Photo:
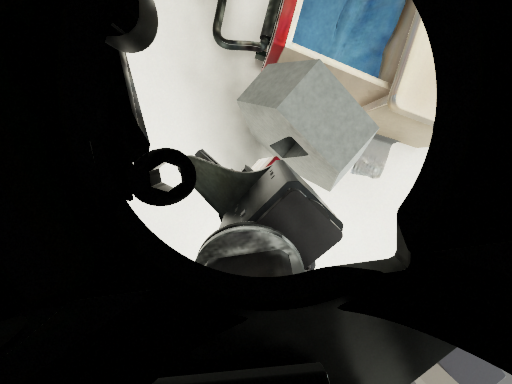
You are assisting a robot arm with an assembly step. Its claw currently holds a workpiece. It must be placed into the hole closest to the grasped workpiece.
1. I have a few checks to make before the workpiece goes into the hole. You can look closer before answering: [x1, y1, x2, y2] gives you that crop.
[240, 110, 340, 210]
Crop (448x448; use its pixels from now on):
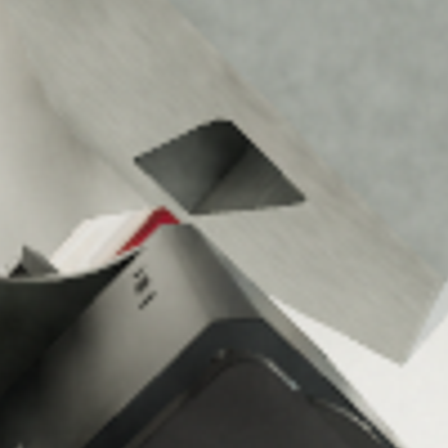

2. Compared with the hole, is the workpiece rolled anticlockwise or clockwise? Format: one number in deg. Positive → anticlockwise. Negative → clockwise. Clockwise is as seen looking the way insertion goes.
-1

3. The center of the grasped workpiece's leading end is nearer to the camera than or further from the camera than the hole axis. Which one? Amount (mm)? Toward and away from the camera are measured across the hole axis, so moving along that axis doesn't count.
Unclear from this view: somewhere between 15.0 mm nearer and 2.0 mm further. A closer look or another angle would help.

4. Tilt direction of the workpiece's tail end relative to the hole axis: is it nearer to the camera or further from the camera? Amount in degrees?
Nearer, 1 deg
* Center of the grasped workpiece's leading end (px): (146, 237)
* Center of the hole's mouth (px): (204, 176)
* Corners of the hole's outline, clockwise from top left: (130, 159), (223, 113), (313, 202), (192, 218)
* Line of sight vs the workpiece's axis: 80 deg
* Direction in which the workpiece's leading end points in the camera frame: [0.67, -0.75, 0.01]

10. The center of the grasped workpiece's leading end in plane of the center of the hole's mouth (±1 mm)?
No
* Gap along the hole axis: 19.3 mm
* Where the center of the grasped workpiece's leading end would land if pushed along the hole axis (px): (205, 170)
